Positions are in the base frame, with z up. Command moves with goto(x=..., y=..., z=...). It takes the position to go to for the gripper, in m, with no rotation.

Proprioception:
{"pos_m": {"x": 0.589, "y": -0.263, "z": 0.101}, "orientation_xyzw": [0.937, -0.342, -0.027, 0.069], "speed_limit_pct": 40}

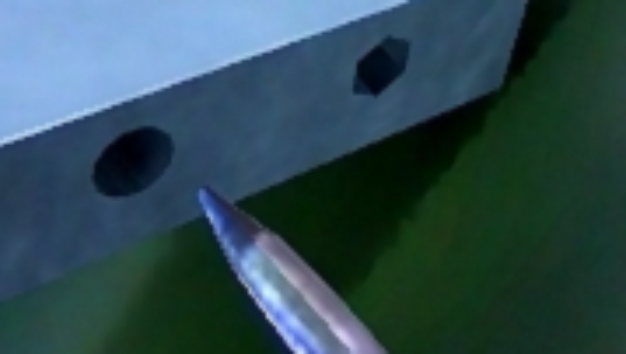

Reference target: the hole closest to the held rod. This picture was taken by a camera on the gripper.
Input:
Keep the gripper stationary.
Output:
goto(x=0.589, y=-0.263, z=0.101)
